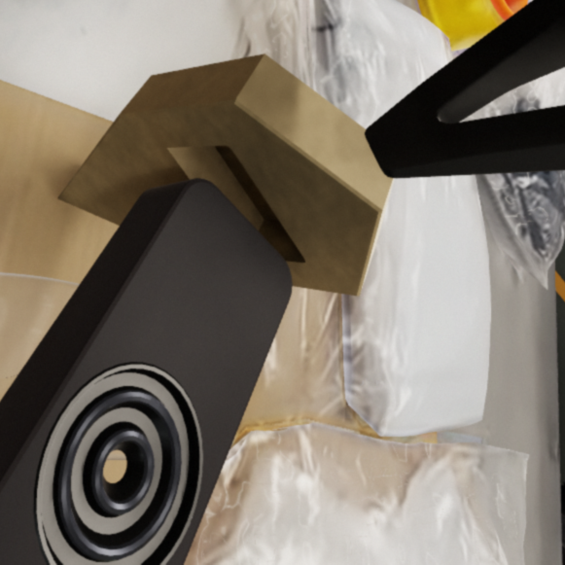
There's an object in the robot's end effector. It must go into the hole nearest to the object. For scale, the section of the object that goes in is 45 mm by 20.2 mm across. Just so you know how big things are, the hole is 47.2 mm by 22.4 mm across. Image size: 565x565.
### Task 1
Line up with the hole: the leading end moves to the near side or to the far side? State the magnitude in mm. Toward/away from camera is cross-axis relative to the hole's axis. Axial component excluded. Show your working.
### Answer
Leading end at (227, 223), hole at (238, 206)
Gap along the axis ≈ 5.0 mm
Pushed straight in, it lands at (235, 209)
Its miss has a component of 4.1 px to the far side
Scale that way ≈ 1.77 px/mm
Offset = 4.1 / 1.77 = 2.3 mm
So: near side, 2.3 mm
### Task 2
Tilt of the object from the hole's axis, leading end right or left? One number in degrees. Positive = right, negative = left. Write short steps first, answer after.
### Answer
Leading end at (227, 223)
50 mm back along its center line: (135, 401)
If it were straight, that would be at (131, 400)
The difference has a component of 3.6 px right
At about 4.59 px/mm, that's 3.6 / 4.59 = 0.8 mm
Its rear end leans asin(0.8 / 50) = 1° that way, so its leading end points left
So: -1
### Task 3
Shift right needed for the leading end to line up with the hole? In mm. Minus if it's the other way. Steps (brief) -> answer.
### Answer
Leading end at (227, 223), hole at (238, 206)
Gap along the axis ≈ 5.0 mm
Pushed straight in, it lands at (235, 209)
Its miss has a component of 1.1 px left
Scale that way ≈ 3.59 px/mm
Offset = 1.1 / 3.59 = 0.3 mm
So: 0.3
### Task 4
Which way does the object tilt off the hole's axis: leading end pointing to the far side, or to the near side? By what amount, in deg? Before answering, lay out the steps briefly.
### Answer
If it were straight, the object would be seen about 62° from end-on
It's seen about 61° from end-on
Its rear end leans 62 - 61 = 1° to the near side, so its leading end points to the far side
So: far side, 1°
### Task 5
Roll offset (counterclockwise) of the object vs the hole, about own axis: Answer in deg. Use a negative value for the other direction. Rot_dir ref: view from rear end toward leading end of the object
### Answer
12
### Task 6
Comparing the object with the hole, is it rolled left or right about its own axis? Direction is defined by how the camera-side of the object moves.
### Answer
left
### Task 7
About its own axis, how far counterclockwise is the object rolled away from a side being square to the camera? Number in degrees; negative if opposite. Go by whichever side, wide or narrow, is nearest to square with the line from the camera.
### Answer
-32
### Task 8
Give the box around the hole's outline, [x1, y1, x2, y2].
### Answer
[166, 144, 307, 263]
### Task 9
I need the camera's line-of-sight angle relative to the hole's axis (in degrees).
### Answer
60°
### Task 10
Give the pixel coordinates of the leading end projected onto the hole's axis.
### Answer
(230, 220)
